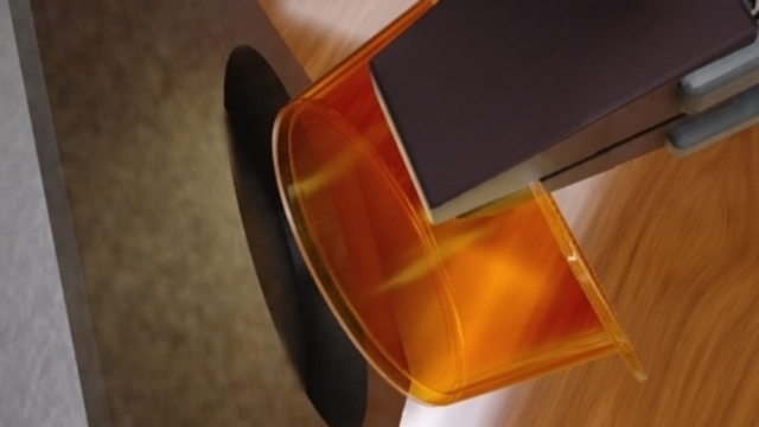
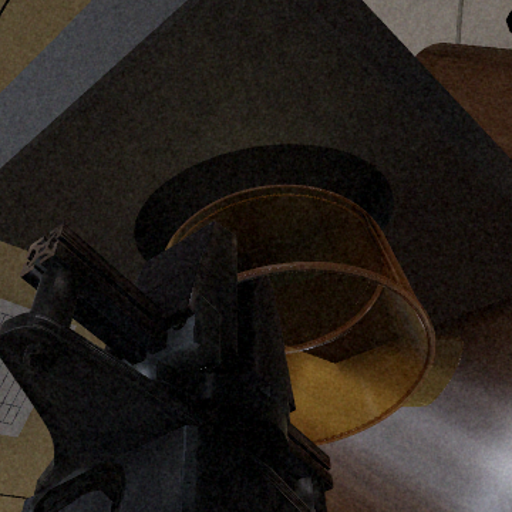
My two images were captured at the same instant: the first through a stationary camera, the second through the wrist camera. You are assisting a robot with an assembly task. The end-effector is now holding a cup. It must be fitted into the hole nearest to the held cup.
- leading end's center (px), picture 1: (377, 245)
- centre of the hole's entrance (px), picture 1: (311, 236)
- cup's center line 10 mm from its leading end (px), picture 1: (413, 227)
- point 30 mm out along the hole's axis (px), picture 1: (439, 199)
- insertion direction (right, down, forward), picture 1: [-0.96, 0.28, 0.08]
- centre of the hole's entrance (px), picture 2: (263, 229)
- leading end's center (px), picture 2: (273, 277)
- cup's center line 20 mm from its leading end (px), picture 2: (280, 320)
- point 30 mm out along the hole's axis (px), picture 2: (276, 309)
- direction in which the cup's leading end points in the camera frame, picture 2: [-0.05, -0.66, 0.75]
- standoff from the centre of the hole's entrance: 13.0 mm
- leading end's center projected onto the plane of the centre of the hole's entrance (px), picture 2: (267, 244)
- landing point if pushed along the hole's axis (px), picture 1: (326, 260)

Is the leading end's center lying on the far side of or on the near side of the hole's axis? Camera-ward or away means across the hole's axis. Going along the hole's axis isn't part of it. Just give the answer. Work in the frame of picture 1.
far side

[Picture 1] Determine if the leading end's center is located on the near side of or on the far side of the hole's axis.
far side

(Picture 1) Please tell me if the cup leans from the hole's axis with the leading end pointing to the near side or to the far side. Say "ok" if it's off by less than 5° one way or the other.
far side

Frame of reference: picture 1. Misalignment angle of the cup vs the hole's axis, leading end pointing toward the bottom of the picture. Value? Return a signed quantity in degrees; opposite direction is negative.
12

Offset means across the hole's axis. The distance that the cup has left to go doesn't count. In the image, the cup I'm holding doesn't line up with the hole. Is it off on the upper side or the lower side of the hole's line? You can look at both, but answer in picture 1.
lower

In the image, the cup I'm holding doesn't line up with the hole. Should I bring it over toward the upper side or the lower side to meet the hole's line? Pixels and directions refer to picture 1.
upper
